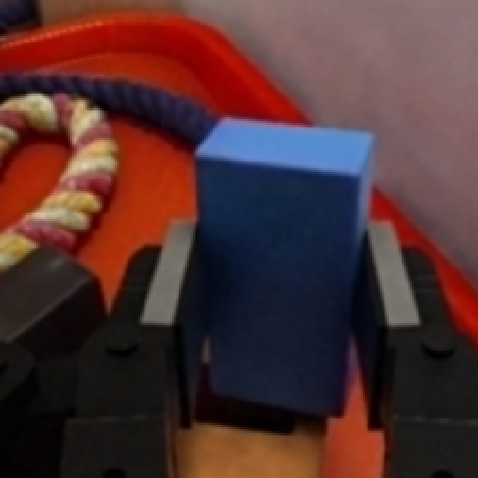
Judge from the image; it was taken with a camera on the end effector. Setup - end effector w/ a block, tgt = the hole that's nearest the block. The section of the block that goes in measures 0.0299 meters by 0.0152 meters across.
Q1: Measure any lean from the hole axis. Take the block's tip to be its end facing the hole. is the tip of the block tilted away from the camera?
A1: no

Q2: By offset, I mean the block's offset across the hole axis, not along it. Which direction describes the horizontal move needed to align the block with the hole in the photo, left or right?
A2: Left

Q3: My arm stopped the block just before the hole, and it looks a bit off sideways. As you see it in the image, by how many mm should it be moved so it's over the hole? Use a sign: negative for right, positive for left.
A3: +13 mm

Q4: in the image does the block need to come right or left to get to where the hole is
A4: left

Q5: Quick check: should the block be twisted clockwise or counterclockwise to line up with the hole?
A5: counterclockwise

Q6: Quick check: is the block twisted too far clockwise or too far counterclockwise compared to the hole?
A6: clockwise

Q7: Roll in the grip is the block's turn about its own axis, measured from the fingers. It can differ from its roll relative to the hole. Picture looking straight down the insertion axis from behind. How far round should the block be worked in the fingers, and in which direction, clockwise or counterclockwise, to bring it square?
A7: 15° counterclockwise

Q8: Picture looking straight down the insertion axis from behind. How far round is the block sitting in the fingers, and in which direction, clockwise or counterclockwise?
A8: 15° clockwise

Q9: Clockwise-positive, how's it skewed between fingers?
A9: +15°
